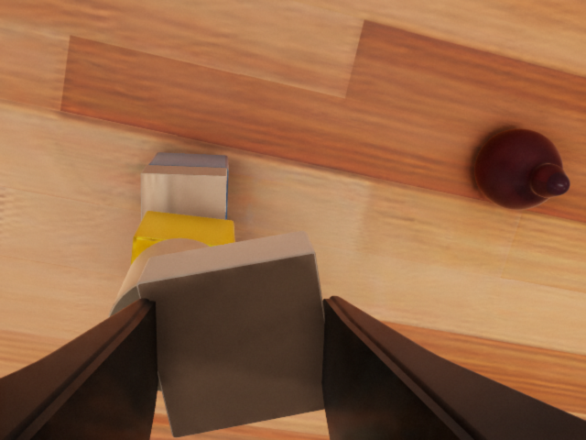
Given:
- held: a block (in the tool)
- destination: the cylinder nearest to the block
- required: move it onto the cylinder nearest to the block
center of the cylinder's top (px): (171, 336)
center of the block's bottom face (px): (241, 314)
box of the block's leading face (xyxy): [148, 229, 326, 395]
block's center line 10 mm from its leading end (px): (241, 337)
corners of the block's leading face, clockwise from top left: (148, 256), (305, 229), (326, 367), (179, 395)
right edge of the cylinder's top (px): (237, 339)
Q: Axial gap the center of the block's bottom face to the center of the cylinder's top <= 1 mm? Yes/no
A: no
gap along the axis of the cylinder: 22.8 mm
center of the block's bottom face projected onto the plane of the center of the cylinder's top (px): (238, 272)
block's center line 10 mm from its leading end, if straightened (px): (242, 338)
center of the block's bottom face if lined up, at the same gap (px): (161, 389)
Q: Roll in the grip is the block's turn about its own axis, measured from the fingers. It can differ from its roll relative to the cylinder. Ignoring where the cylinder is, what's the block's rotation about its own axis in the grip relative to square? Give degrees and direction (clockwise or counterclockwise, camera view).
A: 11° counterclockwise
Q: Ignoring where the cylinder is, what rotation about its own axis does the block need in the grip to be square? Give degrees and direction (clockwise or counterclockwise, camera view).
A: 11° clockwise
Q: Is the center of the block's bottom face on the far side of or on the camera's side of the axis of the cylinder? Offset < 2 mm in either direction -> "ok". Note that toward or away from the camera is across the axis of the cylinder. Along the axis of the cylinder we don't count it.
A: camera's side
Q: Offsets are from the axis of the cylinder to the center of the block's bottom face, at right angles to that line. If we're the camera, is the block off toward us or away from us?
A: toward us
